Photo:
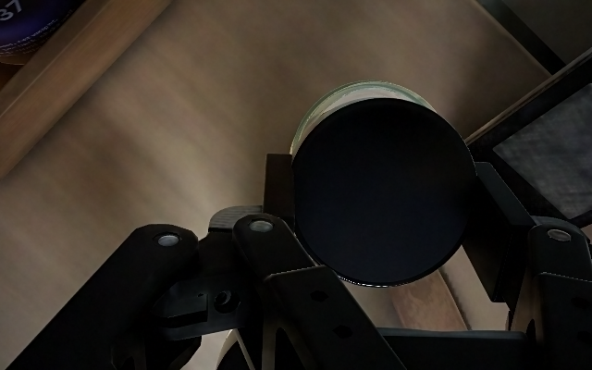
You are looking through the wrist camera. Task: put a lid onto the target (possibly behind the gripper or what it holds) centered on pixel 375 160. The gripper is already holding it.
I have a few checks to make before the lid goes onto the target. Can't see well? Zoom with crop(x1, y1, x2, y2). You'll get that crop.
crop(220, 0, 550, 330)
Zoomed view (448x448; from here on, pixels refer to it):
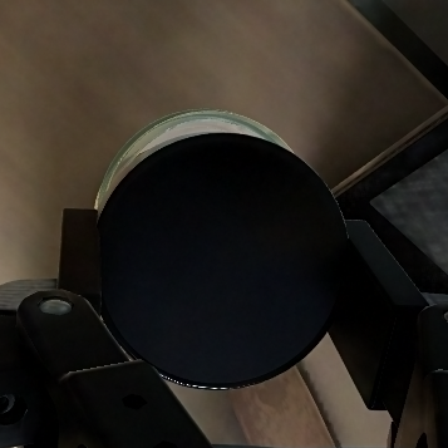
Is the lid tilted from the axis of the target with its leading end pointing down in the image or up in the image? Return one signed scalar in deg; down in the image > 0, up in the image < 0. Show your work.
Leading end at (211, 255)
10 mm back along its center line: (219, 263)
If it were straight, that would be at (219, 258)
The difference has a component of 4.8 px down in the image
At about 5.13 px/mm, that's 4.8 / 5.13 = 0.9 mm
Its tail end leans asin(0.9 / 10) = 5° that way, so its leading end points up in the image
Answer: -5
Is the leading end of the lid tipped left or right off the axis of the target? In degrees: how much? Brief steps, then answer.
Leading end at (211, 255)
10 mm back along its center line: (219, 263)
If it were straight, that would be at (219, 258)
The difference has a component of 0.1 px left
At about 5.12 px/mm, that's 0.1 / 5.12 = 0.0 mm
Its tail end leans asin(0.0 / 10) = 0° that way
Answer: 0°
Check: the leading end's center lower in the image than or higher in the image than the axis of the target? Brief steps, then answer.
Leading end at (211, 255), target at (210, 217)
Gap along the axis ≈ 6.5 mm
Pushed straight on, it lands at (206, 254)
Its miss has a component of 36.9 px down in the image
Scale that way ≈ 4.66 px/mm
Offset = 36.9 / 4.66 = 7.9 mm
Answer: lower
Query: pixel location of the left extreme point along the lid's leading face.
(87, 255)
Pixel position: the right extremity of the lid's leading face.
(333, 255)
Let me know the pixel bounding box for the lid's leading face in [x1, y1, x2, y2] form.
[88, 131, 333, 375]
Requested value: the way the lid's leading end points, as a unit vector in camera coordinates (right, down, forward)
[-0.03, -0.14, 0.99]
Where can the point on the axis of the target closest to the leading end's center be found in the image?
(215, 217)
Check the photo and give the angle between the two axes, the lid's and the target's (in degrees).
5°
